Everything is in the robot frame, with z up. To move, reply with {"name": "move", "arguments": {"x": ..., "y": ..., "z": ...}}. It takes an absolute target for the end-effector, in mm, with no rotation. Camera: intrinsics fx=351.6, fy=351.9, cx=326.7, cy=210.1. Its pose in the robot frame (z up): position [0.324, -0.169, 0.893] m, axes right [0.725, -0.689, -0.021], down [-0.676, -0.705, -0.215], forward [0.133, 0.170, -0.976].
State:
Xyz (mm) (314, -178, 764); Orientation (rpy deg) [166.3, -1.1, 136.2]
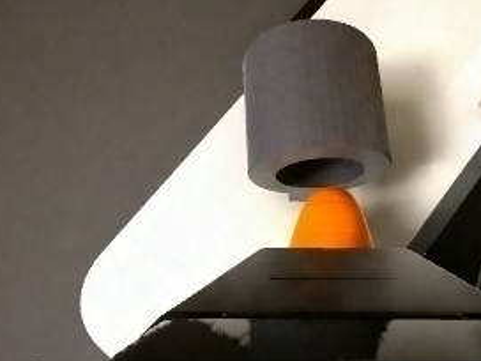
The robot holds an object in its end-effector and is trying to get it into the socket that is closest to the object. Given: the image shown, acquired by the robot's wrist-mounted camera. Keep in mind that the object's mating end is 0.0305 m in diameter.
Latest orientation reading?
[166.3, -1.1, 136.2]
